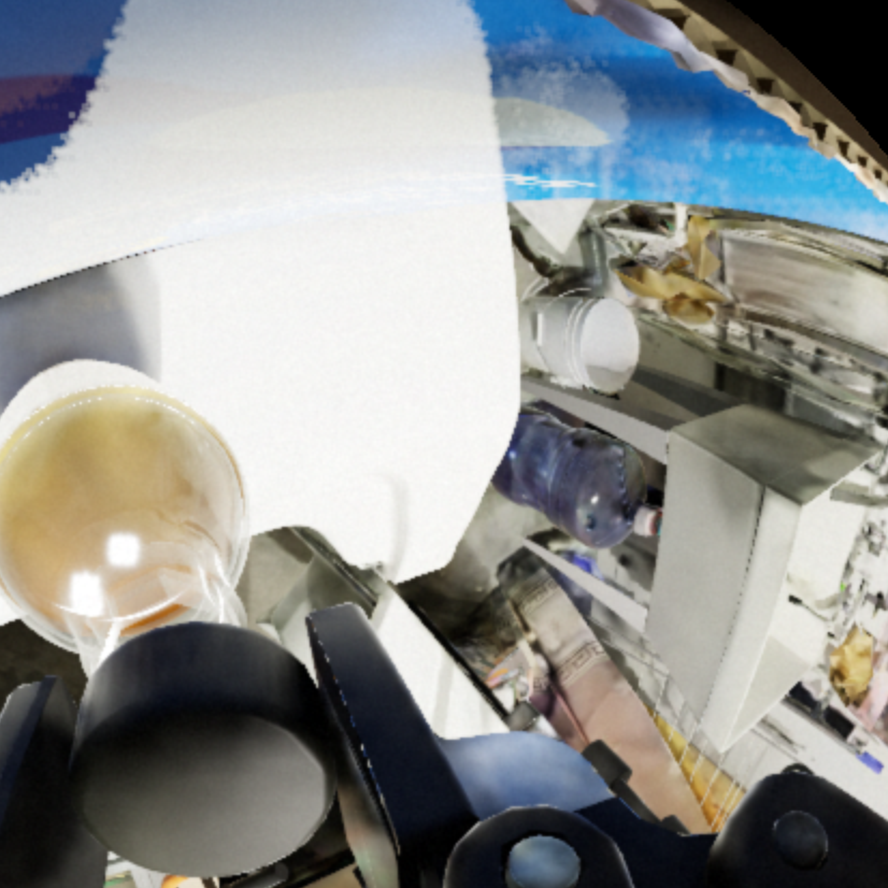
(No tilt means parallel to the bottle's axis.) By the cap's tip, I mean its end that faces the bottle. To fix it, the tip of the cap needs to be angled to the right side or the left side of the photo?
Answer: It needs to be angled to the left side.
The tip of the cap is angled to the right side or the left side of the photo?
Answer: It is angled to the right side.
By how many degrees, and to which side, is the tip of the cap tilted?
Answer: 15° to the right
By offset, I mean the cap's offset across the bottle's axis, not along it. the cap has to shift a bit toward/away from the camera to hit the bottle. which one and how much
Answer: away, 2.9 mm
